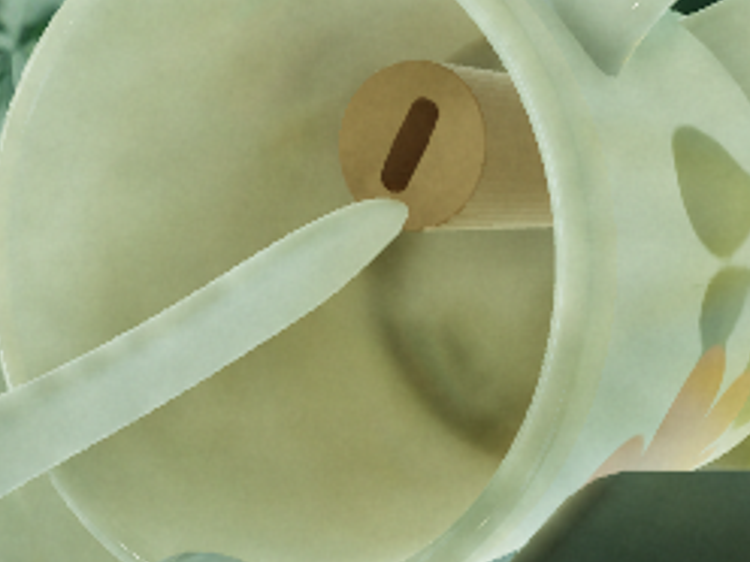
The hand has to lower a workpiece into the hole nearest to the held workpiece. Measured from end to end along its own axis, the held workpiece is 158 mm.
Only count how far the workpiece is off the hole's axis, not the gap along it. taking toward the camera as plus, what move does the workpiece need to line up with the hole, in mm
-4 mm
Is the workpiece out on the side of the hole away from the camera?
No
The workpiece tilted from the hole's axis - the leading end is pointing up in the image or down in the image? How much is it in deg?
up, 12°
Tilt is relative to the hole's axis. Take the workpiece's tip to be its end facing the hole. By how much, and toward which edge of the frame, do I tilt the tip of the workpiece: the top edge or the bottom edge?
12° toward the bottom edge
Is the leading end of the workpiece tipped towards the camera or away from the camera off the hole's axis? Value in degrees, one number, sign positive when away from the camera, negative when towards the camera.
+8
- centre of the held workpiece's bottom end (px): [401, 213]
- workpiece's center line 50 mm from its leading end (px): [215, 321]
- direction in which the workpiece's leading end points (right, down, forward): [0.39, -0.26, 0.88]
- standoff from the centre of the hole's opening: 9 mm
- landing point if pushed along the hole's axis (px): [434, 213]
